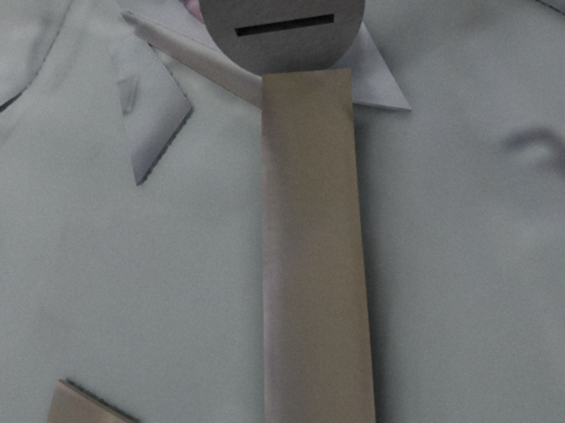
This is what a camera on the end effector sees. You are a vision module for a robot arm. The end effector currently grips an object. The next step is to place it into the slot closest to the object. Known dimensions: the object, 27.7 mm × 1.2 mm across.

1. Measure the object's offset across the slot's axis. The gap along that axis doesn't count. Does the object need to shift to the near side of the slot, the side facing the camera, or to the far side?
near
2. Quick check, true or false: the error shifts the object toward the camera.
False
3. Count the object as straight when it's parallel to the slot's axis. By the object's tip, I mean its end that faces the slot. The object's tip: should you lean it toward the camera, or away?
away
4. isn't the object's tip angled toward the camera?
yes
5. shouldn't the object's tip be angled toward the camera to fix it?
no
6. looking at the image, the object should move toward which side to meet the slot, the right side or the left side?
the left side
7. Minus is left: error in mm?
6 mm
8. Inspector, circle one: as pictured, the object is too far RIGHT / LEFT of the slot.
Right
